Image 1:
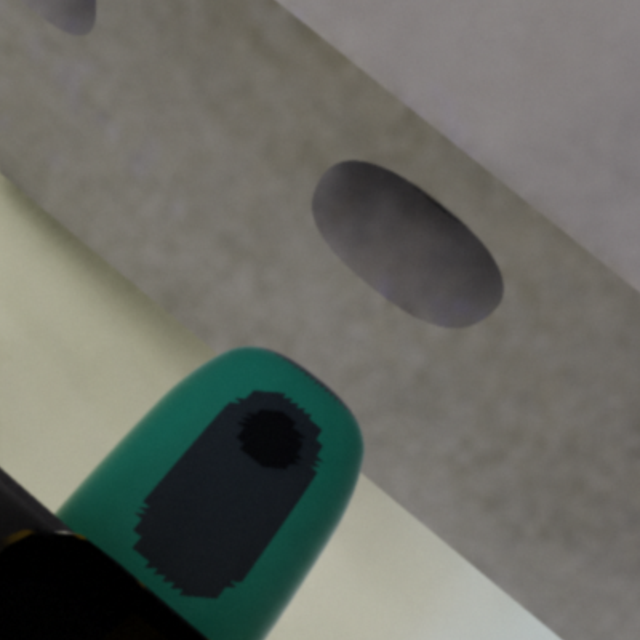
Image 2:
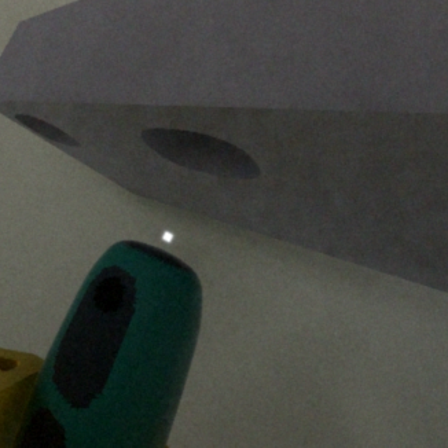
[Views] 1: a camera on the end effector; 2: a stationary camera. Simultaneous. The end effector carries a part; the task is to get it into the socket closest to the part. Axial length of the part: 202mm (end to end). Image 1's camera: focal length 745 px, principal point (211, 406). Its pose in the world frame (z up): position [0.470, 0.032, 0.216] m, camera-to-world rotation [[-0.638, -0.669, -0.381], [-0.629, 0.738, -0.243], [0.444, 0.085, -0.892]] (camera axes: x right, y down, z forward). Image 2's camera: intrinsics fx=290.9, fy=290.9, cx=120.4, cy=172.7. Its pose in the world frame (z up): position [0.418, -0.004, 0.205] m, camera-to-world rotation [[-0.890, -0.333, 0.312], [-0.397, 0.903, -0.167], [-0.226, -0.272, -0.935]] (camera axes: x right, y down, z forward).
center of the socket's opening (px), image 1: (401, 250)
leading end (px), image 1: (308, 384)
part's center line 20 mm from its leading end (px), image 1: (218, 500)
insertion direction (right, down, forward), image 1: [0.63, -0.74, 0.24]
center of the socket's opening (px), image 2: (196, 155)
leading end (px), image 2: (161, 248)
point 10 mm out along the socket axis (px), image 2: (183, 189)
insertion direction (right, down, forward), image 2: [0.40, -0.90, 0.17]
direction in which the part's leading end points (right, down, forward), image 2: [0.40, -0.90, 0.20]
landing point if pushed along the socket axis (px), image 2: (199, 152)
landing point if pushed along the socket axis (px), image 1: (417, 251)

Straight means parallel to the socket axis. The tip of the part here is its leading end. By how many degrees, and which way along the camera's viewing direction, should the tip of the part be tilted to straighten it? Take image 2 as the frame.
1.9° toward the camera

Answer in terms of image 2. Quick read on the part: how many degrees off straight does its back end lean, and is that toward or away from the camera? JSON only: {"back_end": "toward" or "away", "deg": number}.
{"back_end": "toward", "deg": 1.9}

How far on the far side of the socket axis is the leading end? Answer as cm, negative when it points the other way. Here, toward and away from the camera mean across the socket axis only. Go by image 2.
-0.30

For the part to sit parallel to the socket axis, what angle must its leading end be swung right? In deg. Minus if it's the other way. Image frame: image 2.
0.1

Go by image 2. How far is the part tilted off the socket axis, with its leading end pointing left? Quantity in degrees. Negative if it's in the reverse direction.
0.1

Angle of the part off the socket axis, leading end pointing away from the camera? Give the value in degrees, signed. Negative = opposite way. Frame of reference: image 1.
1.5

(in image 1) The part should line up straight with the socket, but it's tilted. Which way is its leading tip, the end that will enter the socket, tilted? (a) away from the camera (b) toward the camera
a
